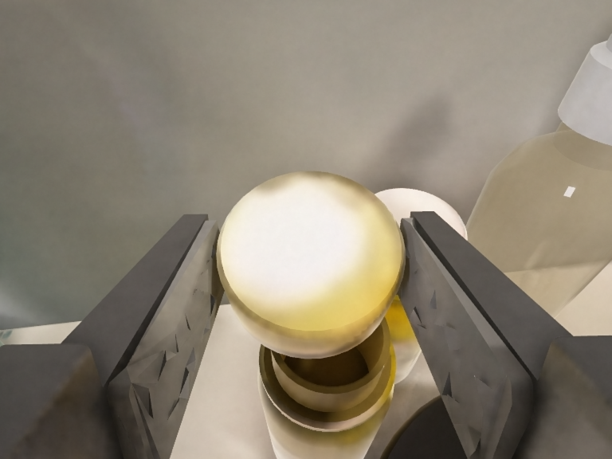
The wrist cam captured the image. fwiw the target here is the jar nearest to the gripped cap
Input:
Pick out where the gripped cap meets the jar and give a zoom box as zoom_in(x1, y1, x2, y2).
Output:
zoom_in(170, 129, 500, 459)
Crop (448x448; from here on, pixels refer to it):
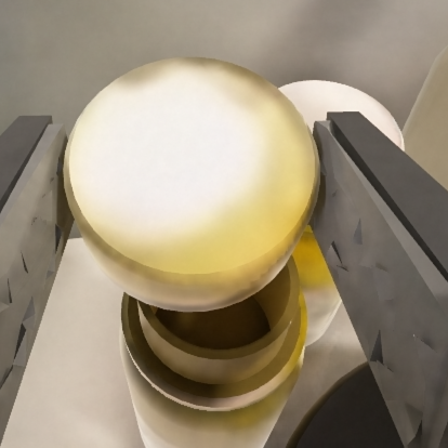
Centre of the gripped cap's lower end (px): (190, 199)
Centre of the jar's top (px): (216, 275)
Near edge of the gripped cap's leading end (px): (181, 314)
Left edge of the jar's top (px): (134, 269)
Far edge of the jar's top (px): (219, 206)
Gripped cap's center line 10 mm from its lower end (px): (191, 168)
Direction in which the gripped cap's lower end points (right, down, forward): [-0.01, 0.51, 0.86]
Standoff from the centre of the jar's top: 15 mm
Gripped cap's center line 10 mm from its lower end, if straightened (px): (190, 154)
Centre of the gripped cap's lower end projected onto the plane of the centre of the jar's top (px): (189, 251)
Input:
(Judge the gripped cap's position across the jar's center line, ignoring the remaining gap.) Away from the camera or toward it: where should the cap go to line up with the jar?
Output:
Toward it
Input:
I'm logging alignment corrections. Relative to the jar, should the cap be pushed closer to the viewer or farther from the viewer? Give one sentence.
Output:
It should be pushed closer to the viewer.
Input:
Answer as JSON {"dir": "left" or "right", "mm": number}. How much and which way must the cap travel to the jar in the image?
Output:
{"dir": "right", "mm": 5}
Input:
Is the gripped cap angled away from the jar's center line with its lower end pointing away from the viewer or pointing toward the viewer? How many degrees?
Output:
Away, 13 degrees
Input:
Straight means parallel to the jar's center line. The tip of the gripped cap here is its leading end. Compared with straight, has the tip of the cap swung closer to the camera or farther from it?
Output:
farther
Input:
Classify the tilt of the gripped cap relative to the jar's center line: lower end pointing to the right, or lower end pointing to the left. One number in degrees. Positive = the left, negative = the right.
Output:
1
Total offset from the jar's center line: 6 mm
